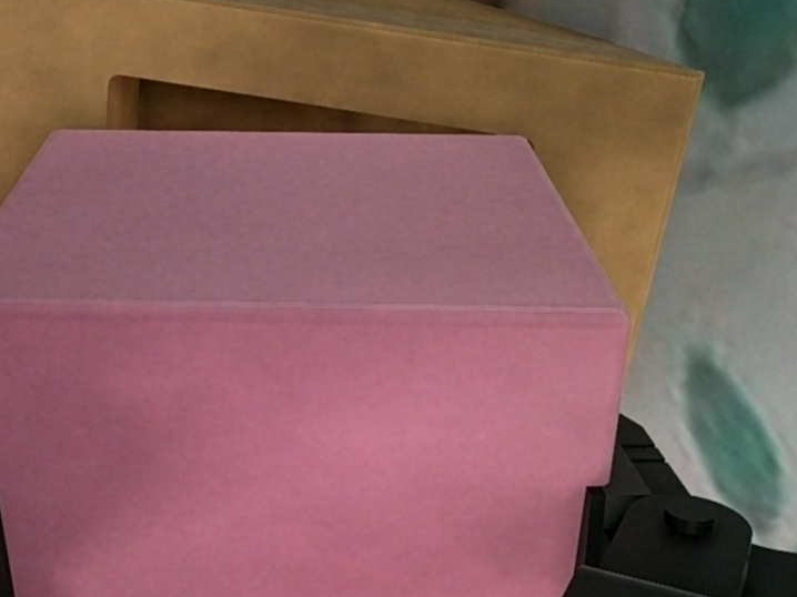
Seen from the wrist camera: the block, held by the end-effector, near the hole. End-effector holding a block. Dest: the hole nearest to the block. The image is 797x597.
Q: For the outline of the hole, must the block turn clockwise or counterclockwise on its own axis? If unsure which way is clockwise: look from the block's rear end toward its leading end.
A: Clockwise

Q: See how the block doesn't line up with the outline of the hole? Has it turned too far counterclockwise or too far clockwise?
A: counterclockwise

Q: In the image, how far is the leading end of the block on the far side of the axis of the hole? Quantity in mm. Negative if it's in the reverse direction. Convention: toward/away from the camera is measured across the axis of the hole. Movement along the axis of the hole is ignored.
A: -1.1

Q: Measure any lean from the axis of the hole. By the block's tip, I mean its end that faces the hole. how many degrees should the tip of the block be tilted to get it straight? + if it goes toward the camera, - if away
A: -10°

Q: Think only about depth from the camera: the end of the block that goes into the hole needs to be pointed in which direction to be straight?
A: Away from the camera

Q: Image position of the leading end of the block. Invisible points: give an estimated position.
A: [293, 332]

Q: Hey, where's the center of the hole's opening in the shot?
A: [299, 307]

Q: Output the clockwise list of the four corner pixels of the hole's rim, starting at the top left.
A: [111, 73], [545, 138], [464, 513], [77, 461]

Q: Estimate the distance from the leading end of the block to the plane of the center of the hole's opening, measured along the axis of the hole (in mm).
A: 16.2

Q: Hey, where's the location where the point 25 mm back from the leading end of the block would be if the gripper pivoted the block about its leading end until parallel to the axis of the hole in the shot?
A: [290, 391]

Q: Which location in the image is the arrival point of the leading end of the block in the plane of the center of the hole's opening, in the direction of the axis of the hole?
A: [295, 301]
